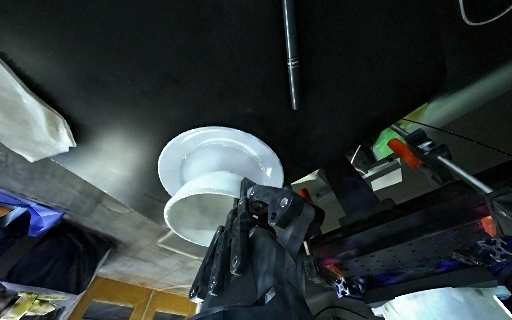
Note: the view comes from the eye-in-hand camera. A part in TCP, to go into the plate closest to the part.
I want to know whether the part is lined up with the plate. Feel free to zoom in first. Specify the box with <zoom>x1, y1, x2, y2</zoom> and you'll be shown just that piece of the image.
<zoom>140, 80, 340, 280</zoom>
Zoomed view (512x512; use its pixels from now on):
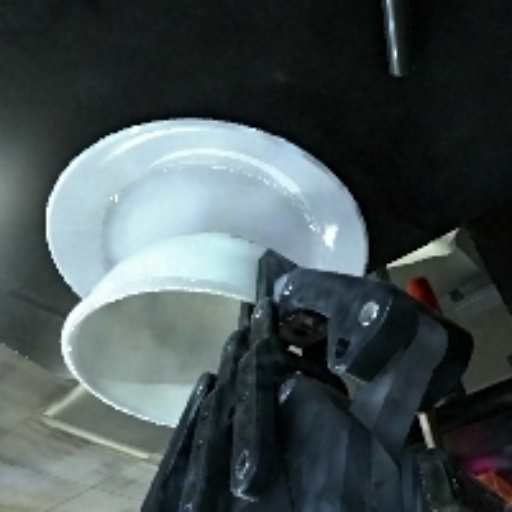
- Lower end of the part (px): (221, 275)
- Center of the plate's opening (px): (212, 263)
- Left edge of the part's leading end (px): (161, 265)
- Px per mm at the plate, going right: 1.7
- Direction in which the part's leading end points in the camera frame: [0.02, -0.62, 0.79]
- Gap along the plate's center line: 0.59 cm
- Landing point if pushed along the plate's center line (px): (223, 268)

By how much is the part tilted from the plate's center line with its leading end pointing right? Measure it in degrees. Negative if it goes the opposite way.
2

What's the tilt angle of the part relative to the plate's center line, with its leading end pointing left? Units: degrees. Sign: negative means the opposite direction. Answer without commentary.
-2

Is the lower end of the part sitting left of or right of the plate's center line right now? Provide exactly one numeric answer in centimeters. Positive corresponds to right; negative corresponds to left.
0.68

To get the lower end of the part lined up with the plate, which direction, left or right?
Left

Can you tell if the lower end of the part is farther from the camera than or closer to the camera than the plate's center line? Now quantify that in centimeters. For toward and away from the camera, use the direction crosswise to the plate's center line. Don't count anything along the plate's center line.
Unclear from this view: somewhere between 0.20 cm closer and 0.70 cm farther. A closer look or another angle would help.
